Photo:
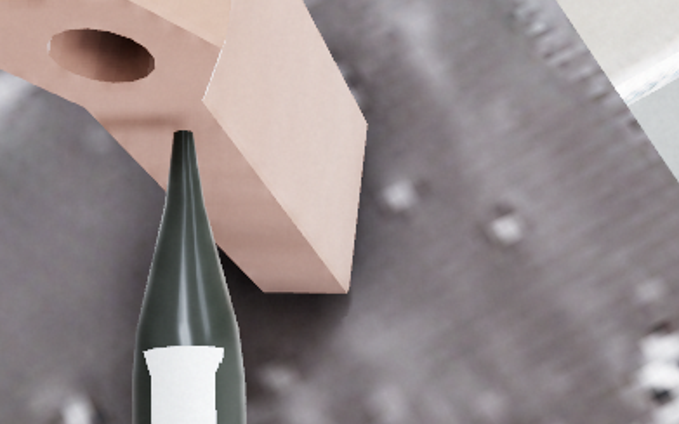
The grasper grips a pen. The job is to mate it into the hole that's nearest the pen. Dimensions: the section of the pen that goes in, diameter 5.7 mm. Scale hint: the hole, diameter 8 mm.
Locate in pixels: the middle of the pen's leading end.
(183, 133)

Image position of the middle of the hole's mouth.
(101, 56)

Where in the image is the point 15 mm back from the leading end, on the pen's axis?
(187, 318)

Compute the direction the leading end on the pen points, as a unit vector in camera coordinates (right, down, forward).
[-0.02, -0.98, 0.18]

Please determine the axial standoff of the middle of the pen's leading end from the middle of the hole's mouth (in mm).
1.4

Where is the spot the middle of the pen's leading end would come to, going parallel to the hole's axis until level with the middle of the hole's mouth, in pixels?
(185, 117)

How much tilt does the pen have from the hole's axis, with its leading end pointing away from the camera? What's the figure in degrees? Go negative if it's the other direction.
-5

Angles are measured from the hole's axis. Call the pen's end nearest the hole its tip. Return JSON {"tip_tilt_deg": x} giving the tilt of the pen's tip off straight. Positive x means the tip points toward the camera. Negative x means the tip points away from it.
{"tip_tilt_deg": 5}

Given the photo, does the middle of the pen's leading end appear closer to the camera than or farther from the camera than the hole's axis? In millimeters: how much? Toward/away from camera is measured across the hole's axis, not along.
7.9 mm farther

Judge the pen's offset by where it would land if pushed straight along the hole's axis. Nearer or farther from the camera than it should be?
farther

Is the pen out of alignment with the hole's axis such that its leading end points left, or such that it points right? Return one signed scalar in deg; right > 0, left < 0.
-10

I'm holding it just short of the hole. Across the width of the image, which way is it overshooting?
To the right.

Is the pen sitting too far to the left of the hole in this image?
No
